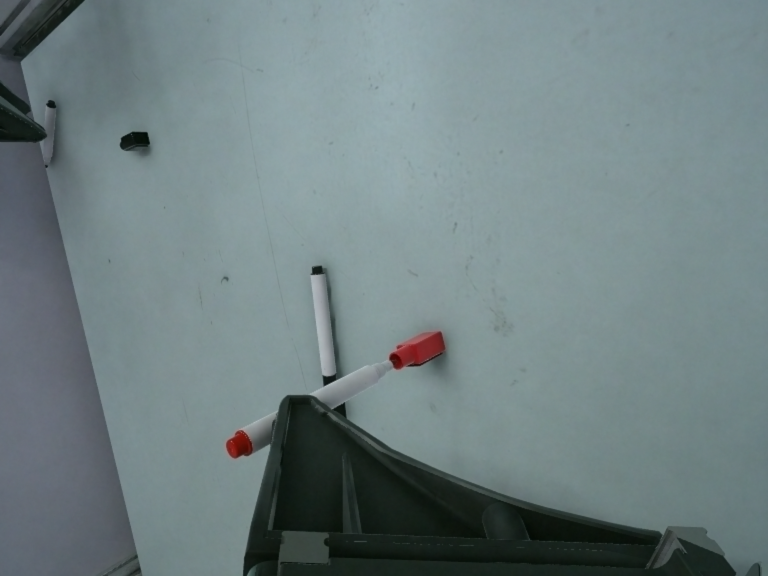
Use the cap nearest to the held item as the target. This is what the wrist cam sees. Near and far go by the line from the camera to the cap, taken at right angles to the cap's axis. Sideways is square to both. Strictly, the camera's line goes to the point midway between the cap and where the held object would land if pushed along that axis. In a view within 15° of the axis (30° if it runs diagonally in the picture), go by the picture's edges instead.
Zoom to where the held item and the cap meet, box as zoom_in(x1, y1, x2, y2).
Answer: zoom_in(340, 310, 460, 430)
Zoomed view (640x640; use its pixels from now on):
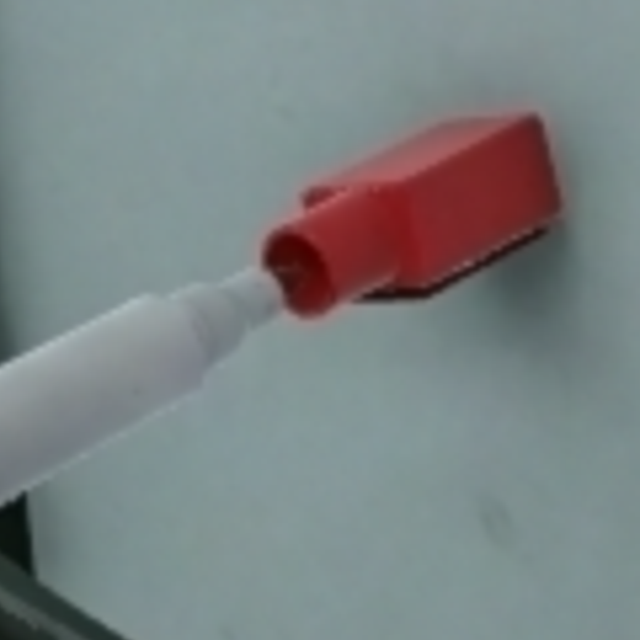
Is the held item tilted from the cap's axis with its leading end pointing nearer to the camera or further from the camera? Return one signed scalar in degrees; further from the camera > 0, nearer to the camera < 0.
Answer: +1
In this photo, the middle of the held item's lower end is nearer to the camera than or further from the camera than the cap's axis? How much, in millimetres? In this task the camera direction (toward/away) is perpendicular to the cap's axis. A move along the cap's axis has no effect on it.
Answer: nearer, 10 mm
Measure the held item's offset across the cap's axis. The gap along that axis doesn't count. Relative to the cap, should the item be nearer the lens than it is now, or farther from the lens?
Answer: Farther
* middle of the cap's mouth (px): [298, 272]
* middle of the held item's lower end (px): [299, 274]
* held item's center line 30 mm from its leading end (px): [66, 399]
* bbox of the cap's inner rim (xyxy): [266, 233, 330, 310]
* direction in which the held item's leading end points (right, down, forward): [0.63, -0.22, 0.75]
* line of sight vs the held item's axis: 44°
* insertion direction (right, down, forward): [0.64, -0.22, 0.74]
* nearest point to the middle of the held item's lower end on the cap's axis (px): [229, 308]
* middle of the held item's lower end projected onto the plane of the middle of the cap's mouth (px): [367, 238]
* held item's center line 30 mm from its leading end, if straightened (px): [63, 398]
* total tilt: 1°
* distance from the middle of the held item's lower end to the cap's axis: 10 mm
